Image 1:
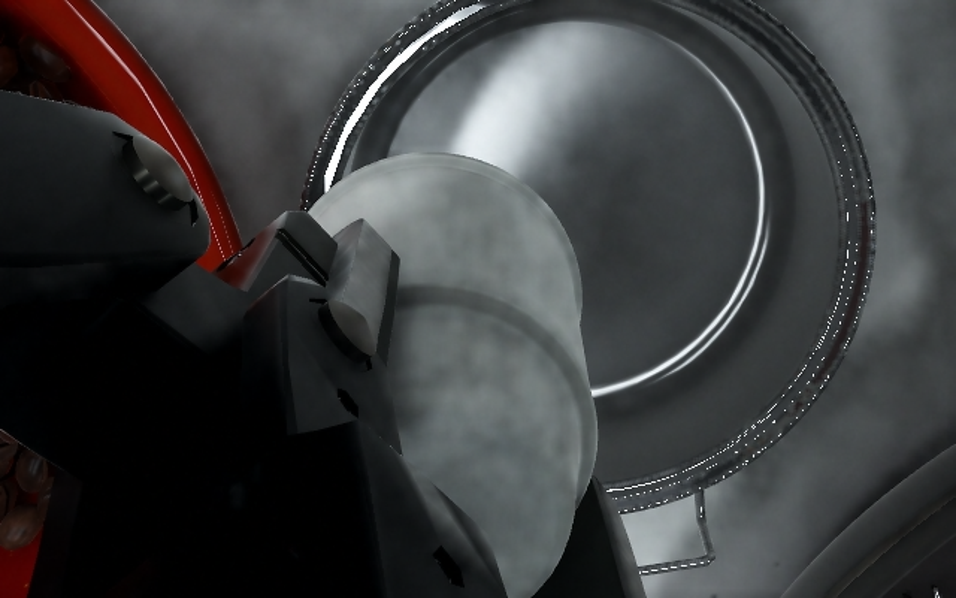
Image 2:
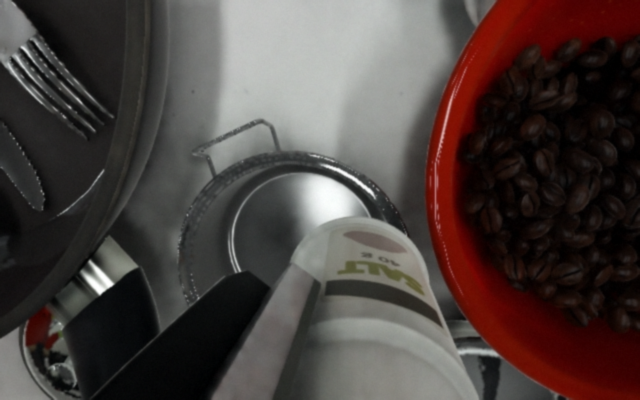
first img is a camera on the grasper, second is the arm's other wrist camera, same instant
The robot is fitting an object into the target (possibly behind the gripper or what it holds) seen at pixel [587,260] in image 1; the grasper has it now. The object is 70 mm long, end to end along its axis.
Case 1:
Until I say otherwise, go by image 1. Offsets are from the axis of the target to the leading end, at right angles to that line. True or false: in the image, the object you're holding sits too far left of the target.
True
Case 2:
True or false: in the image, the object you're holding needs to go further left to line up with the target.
False
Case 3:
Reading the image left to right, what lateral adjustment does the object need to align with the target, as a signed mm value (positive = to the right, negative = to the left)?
+26.1 mm
